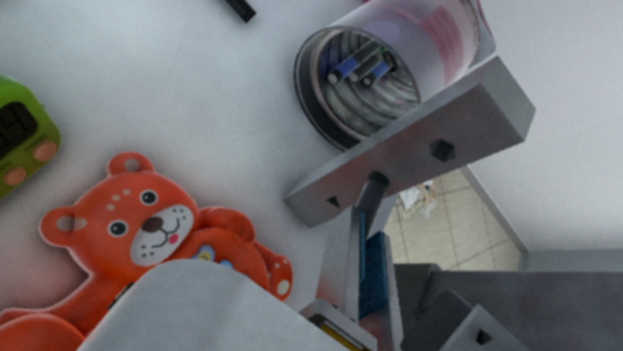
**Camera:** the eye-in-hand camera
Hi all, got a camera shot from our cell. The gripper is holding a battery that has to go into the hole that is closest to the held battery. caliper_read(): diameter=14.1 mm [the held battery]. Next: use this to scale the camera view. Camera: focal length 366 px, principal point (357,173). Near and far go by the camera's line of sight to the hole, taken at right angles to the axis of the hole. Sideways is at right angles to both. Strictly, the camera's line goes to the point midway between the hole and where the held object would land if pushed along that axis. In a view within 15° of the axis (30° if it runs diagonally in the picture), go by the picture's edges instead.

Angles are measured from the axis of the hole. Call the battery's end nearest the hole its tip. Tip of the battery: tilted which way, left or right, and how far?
9° to the left

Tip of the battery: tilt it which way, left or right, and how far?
9° to the right

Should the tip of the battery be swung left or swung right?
It should be swung right.

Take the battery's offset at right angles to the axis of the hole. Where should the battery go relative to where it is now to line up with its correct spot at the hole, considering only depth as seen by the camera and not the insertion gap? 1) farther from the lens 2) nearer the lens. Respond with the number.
1

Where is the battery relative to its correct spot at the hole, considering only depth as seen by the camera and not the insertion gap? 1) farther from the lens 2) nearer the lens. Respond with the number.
2

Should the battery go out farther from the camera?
Yes
